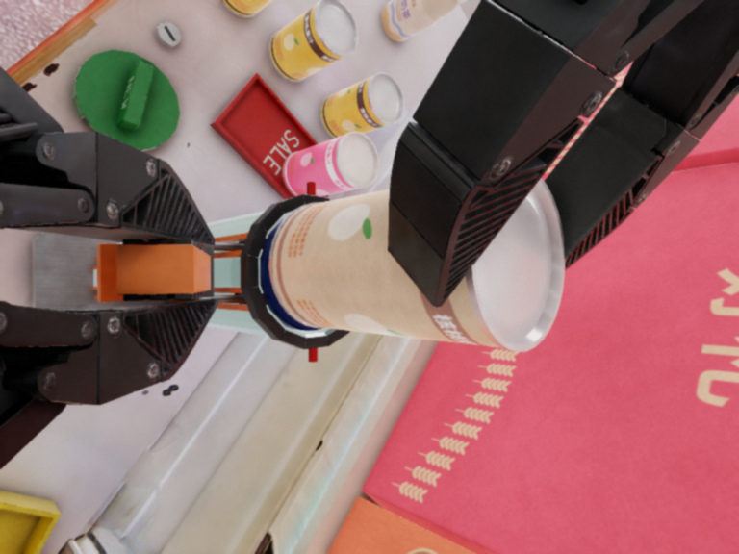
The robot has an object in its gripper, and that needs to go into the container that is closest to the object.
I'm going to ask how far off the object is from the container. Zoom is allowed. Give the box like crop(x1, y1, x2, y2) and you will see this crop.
crop(140, 0, 570, 430)
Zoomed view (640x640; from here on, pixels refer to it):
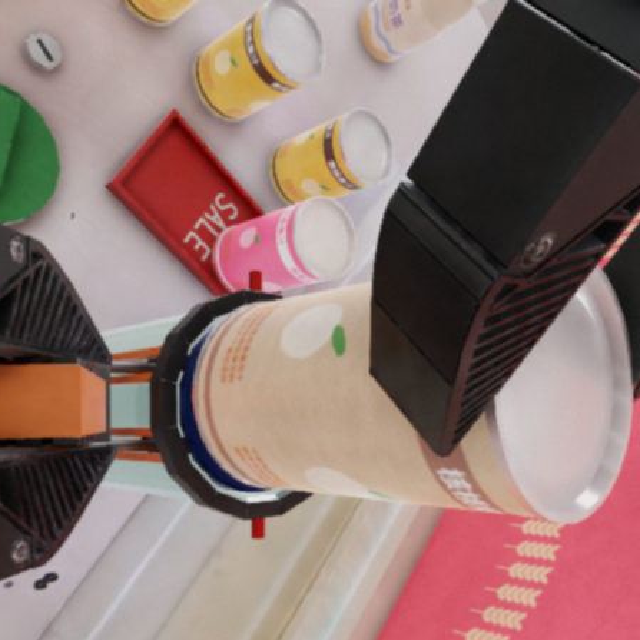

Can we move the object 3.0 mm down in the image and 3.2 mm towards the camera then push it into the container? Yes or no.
No. That move goes the wrong way. Move the object 3.0 mm down in the image and 3.2 mm away from the camera. Then guide it straight in.
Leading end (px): [272, 395]
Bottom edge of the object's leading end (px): [276, 487]
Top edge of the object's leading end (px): [269, 301]
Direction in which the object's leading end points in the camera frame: [-0.70, 0.01, 0.72]
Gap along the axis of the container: 9.7 mm
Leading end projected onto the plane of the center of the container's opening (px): [255, 395]
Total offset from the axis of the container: 4.4 mm
